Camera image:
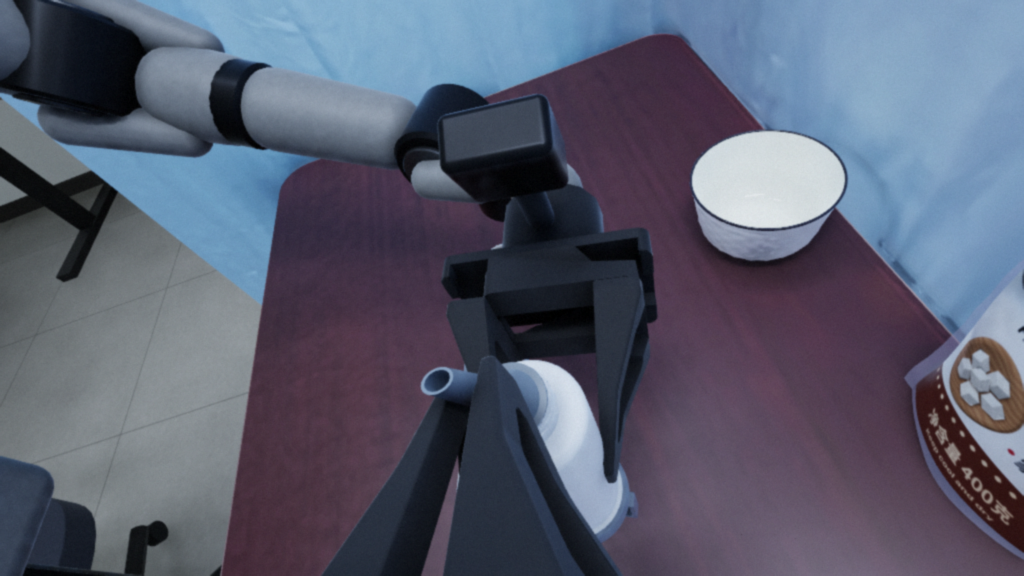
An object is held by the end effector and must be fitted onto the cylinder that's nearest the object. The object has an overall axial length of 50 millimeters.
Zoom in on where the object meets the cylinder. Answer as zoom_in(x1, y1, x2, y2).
zoom_in(340, 220, 660, 540)
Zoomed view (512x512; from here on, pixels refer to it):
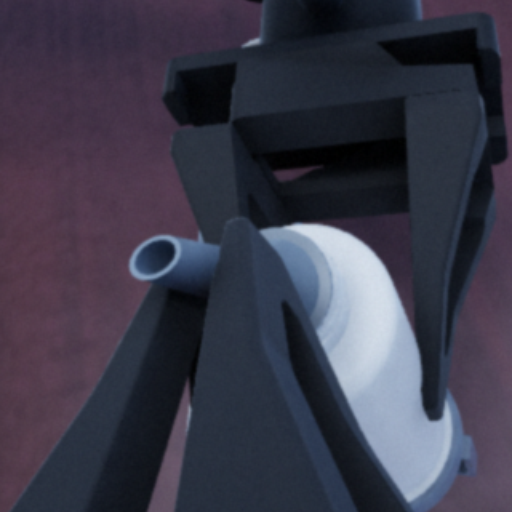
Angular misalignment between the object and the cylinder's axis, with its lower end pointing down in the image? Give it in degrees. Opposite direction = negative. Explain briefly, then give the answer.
Lower end at [275, 287]
30 mm back along its center line: [208, 270]
If it were straight, that would be at [225, 216]
The difference has a component of 48.7 px down in the image
At about 5.79 px/mm, that's 48.7 / 5.79 = 8.4 mm
Its upper end leans asin(8.4 / 30) = 16° that way, so its lower end points up in the image
So: -16
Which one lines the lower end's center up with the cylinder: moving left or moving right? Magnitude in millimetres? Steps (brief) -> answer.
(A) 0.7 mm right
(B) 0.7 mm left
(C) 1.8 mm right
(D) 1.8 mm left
Lower end at [275, 287], cylinder at [276, 286]
Gap along the axis ≈ 6.7 mm
Pushed straight on, it lands at [284, 300]
Its miss has a component of 8.6 px right
Scale that way ≈ 4.89 px/mm
Offset = 8.6 / 4.89 = 1.8 mm
So: D
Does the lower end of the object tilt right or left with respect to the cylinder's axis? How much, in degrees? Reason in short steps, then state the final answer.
Lower end at [275, 287]
30 mm back along its center line: [208, 270]
If it were straight, that would be at [225, 216]
The difference has a component of 17.6 px left
At about 6.05 px/mm, that's 17.6 / 6.05 = 2.9 mm
Its upper end leans asin(2.9 / 30) = 6° that way, so its lower end points right
So: 6 degrees right
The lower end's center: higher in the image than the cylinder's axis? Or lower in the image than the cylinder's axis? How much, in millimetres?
3.2 mm lower
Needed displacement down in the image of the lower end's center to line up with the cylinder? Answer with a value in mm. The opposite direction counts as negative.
-3.2
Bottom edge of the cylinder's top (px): [276, 348]
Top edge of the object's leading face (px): [269, 229]
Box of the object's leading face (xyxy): [221, 228, 332, 349]
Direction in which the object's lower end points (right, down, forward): [0.35, 0.29, 0.89]
